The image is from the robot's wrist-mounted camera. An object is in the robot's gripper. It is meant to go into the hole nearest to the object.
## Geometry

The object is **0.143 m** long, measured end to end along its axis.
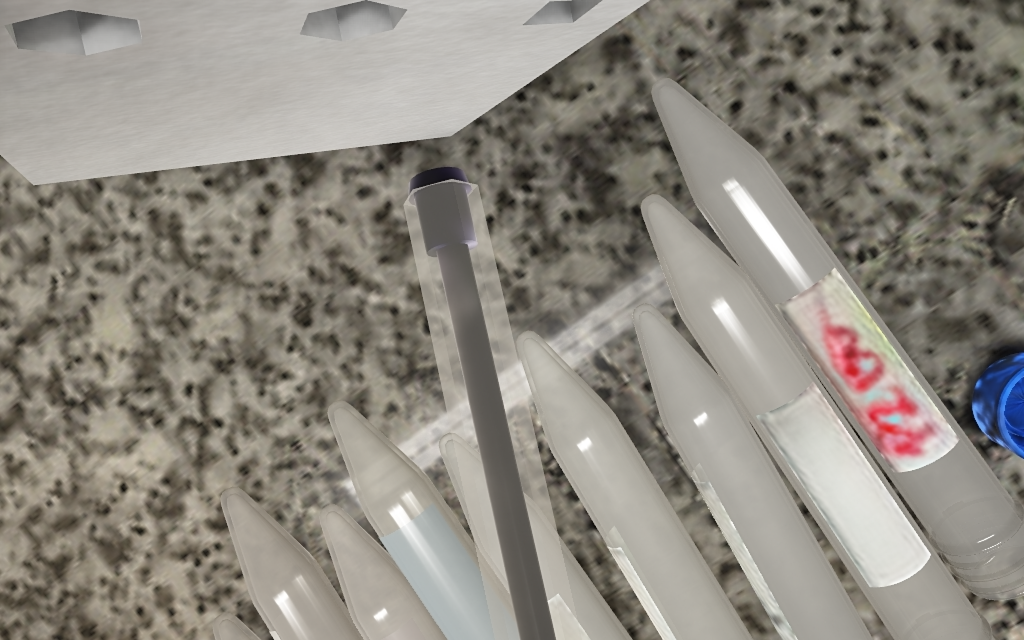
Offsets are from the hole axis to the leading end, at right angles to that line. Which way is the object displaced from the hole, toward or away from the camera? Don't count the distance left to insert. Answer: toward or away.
toward
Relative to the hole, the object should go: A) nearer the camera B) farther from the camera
B
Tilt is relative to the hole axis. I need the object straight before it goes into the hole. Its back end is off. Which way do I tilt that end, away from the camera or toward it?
Away from the camera.
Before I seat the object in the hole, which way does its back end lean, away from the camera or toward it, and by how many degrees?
Toward the camera, by 14 degrees.
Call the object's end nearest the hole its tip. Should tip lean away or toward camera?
toward
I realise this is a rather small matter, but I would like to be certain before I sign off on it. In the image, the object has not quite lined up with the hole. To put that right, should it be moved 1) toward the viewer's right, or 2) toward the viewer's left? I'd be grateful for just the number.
2
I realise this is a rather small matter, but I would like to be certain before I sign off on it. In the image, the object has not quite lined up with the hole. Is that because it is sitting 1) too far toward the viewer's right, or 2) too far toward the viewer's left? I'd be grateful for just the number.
1
